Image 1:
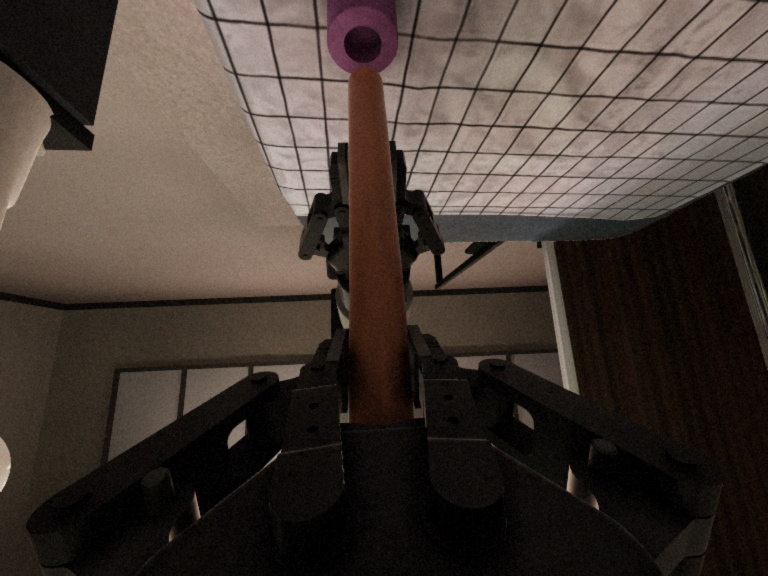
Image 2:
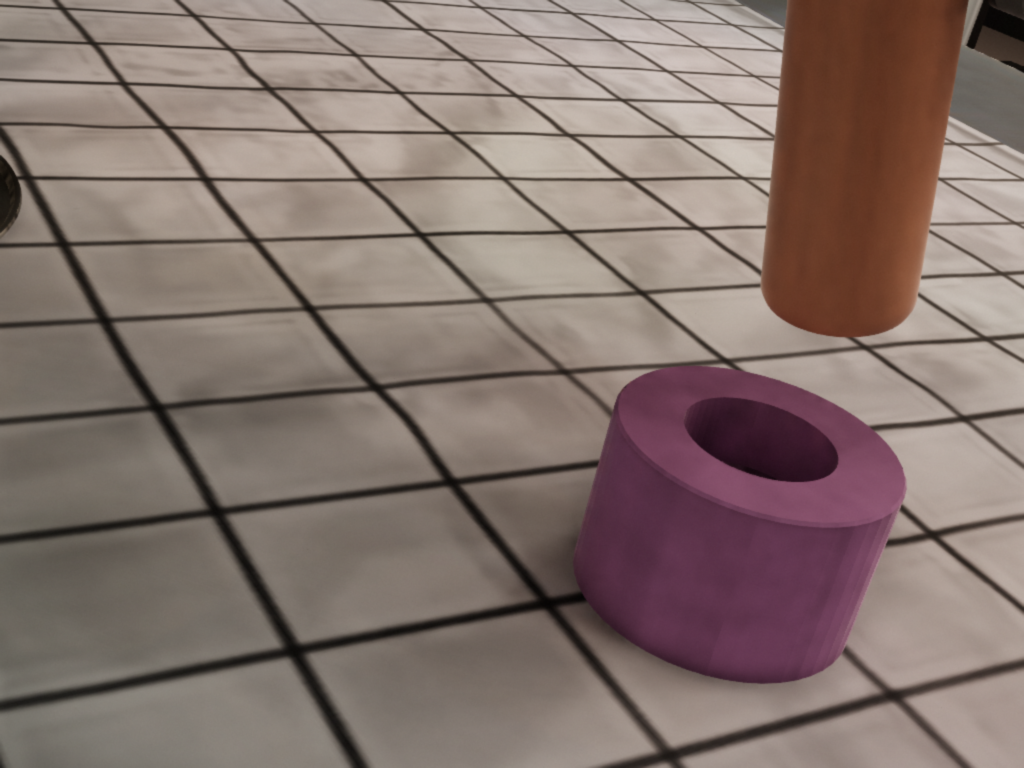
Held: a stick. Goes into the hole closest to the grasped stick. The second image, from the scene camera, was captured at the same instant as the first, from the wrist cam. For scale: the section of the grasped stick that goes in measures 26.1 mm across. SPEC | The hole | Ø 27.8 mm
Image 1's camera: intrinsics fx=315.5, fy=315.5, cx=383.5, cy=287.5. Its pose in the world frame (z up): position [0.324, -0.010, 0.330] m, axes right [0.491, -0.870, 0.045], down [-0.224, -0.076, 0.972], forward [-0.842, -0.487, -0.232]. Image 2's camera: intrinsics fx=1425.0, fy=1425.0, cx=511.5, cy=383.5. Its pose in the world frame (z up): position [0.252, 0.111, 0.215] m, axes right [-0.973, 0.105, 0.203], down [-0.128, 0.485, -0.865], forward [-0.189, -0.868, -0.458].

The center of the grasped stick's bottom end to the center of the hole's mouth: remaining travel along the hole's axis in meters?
0.026 m
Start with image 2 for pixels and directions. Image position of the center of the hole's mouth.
(760, 437)
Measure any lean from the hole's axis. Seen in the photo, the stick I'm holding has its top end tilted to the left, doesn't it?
Yes
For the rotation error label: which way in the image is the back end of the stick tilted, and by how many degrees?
Left, 9.3°
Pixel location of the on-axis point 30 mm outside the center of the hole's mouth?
(812, 283)
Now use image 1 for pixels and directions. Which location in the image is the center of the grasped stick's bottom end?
(365, 84)
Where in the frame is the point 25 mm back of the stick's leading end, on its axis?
(366, 104)
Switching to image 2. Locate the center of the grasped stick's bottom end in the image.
(836, 299)
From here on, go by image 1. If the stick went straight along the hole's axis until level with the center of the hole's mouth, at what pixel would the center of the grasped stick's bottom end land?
(364, 56)
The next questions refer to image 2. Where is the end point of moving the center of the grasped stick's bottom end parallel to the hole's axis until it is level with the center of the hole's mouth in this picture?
(792, 428)
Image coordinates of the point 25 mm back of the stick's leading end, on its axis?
(855, 167)
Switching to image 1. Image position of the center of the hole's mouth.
(362, 45)
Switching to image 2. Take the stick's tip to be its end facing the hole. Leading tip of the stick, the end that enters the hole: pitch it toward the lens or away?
Toward the lens
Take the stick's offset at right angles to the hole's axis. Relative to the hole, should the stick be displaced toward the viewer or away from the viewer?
Toward the viewer
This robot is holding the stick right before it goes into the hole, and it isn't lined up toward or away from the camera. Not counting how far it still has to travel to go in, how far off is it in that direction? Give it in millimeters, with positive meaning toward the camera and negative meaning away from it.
-7 mm
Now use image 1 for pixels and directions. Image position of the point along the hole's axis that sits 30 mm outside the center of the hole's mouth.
(364, 78)
